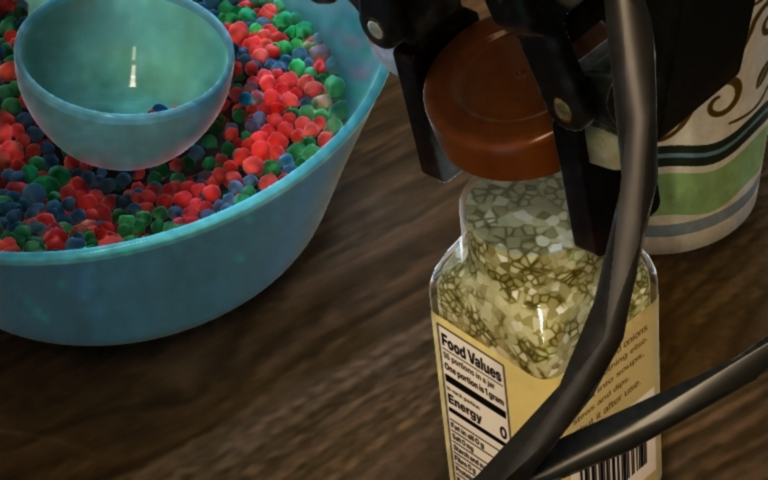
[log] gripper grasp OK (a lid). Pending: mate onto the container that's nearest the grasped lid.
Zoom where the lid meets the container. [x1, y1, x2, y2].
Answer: [340, 0, 660, 320]
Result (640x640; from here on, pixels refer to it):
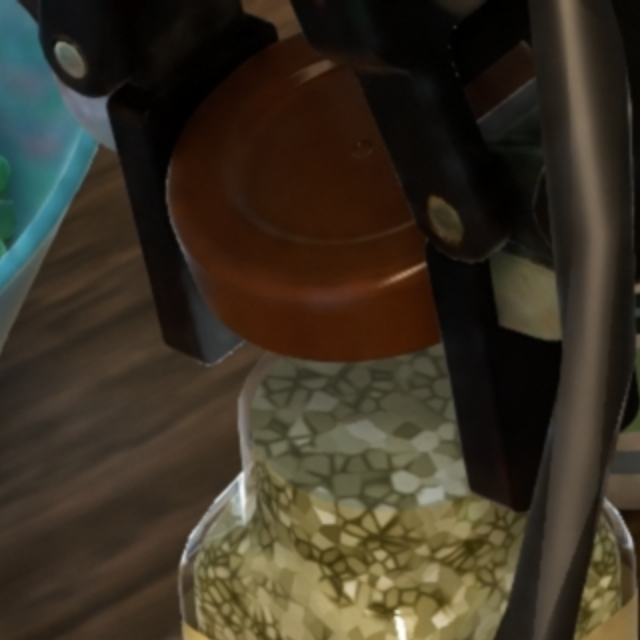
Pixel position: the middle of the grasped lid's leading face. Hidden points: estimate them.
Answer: [385, 215]
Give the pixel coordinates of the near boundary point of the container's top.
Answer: [404, 512]
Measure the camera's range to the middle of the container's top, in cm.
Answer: 53.2 cm
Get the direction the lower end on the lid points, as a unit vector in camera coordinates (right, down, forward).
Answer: [0.29, 0.64, 0.71]
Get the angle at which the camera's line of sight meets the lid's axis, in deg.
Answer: 47
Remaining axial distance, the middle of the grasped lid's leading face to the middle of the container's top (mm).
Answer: 29.1 mm
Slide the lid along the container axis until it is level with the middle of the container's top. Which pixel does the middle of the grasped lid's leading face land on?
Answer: [399, 410]
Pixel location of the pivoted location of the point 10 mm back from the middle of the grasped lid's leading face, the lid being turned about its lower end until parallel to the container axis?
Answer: [380, 145]
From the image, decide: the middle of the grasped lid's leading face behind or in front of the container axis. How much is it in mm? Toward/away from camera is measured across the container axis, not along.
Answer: 1.2 mm in front
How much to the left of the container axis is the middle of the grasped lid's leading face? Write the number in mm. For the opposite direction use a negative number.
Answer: -0.3
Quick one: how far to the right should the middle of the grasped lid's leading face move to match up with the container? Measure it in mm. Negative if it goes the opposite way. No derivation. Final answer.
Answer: -0.3
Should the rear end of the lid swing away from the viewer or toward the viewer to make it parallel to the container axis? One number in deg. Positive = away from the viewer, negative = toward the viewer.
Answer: 5
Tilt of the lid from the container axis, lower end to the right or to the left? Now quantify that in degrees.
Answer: 11 deg right
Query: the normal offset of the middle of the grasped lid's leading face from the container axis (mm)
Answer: 1.2
